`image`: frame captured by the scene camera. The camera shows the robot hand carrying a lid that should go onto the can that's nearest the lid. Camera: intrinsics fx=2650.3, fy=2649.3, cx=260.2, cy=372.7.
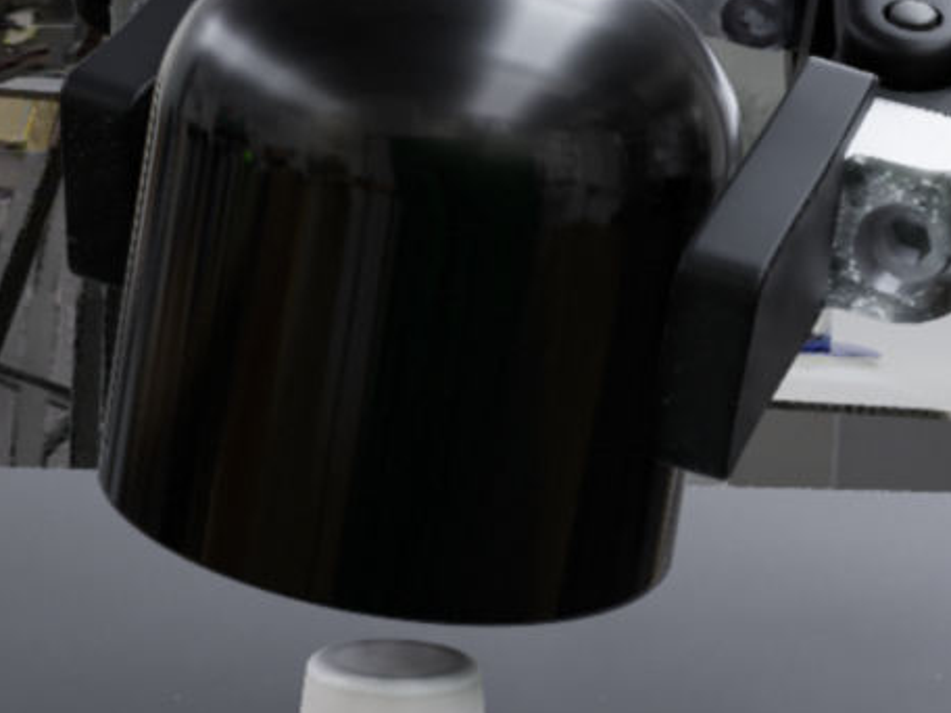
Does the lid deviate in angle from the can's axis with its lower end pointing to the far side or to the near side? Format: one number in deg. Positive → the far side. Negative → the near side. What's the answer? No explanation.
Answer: 8.9
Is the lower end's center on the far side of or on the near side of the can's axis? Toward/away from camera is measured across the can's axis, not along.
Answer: far side
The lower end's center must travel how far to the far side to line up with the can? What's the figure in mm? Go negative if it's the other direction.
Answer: -10
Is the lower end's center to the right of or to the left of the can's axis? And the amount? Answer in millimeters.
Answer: left, 1 mm
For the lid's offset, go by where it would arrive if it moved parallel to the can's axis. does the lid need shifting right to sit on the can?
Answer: yes
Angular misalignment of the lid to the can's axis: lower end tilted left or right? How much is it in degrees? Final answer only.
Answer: left, 7.4°
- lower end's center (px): (384, 504)
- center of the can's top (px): (393, 658)
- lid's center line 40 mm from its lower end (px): (455, 82)
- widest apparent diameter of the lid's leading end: 580 px
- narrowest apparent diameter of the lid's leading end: 206 px
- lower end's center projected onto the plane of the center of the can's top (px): (380, 630)
